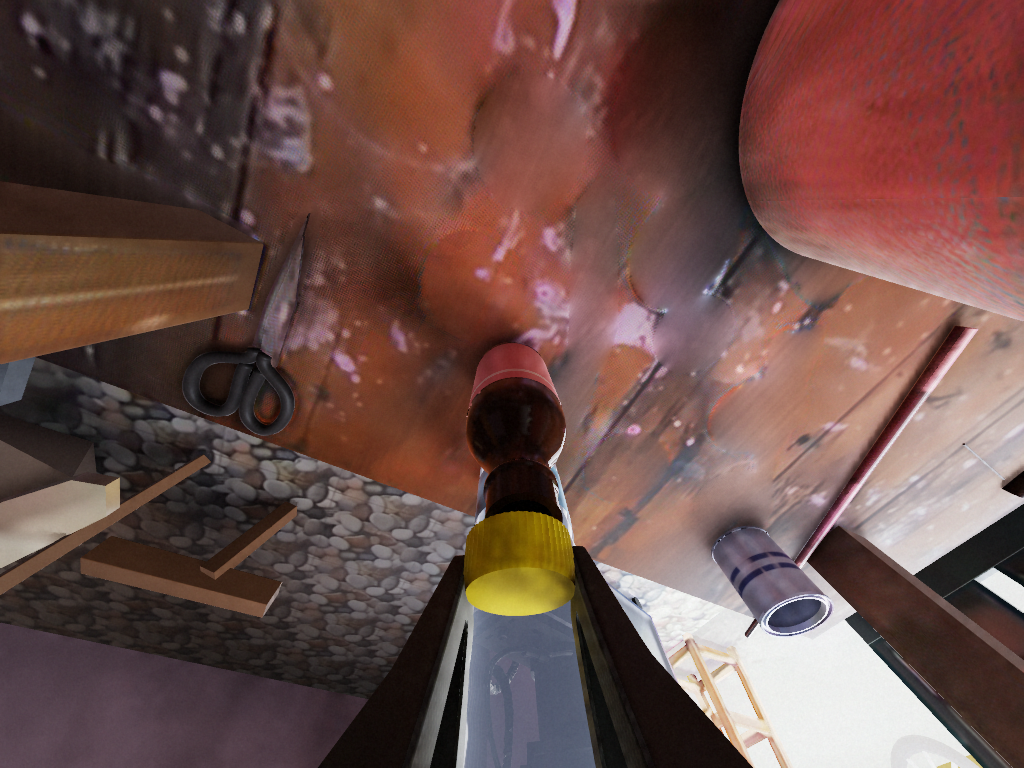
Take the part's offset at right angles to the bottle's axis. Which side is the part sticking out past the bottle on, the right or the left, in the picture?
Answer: left

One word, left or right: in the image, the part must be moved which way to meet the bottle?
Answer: right

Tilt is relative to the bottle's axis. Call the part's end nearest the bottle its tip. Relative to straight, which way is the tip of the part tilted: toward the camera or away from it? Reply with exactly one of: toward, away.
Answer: toward

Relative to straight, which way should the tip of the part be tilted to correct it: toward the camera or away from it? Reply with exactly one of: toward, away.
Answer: away

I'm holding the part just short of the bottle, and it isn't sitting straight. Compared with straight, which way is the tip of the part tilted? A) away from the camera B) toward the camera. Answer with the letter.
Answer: B
